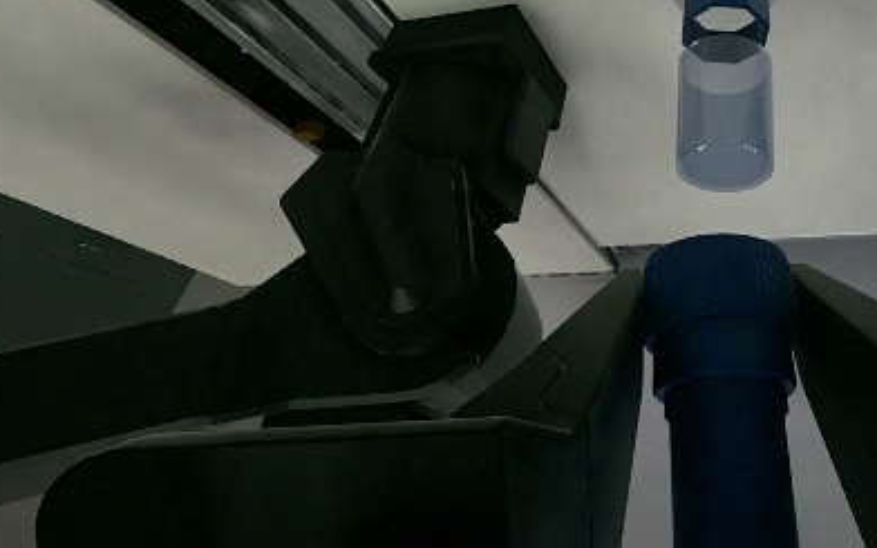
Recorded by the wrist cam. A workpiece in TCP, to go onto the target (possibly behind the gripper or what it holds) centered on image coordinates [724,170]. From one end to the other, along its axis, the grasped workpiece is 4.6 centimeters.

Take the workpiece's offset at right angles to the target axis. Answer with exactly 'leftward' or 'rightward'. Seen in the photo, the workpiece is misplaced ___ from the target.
leftward

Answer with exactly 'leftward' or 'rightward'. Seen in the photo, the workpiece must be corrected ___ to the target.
rightward

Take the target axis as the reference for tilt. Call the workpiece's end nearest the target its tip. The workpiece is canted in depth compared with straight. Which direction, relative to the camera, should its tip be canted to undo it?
Toward the camera

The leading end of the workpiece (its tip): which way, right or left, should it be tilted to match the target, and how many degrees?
Right, 4.6°

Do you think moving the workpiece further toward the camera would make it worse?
No

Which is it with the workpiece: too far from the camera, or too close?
Too far from the camera, 3 mm.
